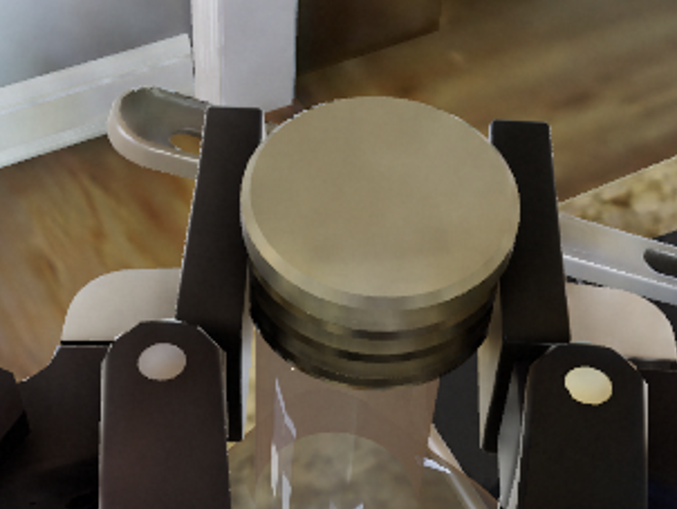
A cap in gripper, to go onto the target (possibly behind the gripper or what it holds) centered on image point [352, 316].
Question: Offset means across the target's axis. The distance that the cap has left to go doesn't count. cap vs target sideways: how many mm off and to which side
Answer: 2 mm, right

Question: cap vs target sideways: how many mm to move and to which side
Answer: 2 mm, left

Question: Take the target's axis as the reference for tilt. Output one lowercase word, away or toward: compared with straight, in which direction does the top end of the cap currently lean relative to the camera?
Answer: toward

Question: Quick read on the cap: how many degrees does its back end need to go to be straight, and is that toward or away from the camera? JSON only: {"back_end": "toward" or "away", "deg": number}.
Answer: {"back_end": "away", "deg": 5.0}

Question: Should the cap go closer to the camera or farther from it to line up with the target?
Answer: Farther
